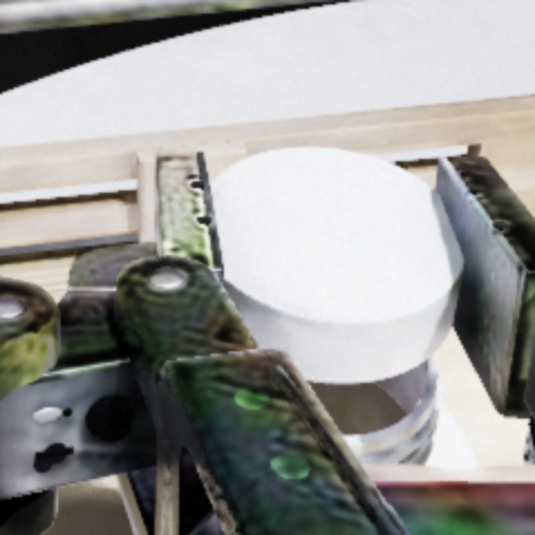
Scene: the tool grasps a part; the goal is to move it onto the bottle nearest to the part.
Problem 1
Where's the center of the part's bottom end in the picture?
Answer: [320, 284]

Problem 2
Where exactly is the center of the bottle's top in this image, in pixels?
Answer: [329, 357]

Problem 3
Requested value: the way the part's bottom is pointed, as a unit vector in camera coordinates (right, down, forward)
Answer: [-0.02, 0.85, 0.53]

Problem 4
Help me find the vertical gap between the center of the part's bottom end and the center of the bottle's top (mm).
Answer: 19.2 mm

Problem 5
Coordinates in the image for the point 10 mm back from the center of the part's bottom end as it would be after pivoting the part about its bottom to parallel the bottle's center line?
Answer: [325, 232]

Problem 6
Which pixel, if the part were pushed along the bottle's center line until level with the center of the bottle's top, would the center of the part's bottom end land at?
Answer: [311, 374]

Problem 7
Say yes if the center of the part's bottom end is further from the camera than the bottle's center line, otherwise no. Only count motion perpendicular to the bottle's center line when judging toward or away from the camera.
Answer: no

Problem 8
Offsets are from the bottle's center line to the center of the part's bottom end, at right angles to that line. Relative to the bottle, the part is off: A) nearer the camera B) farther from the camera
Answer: A
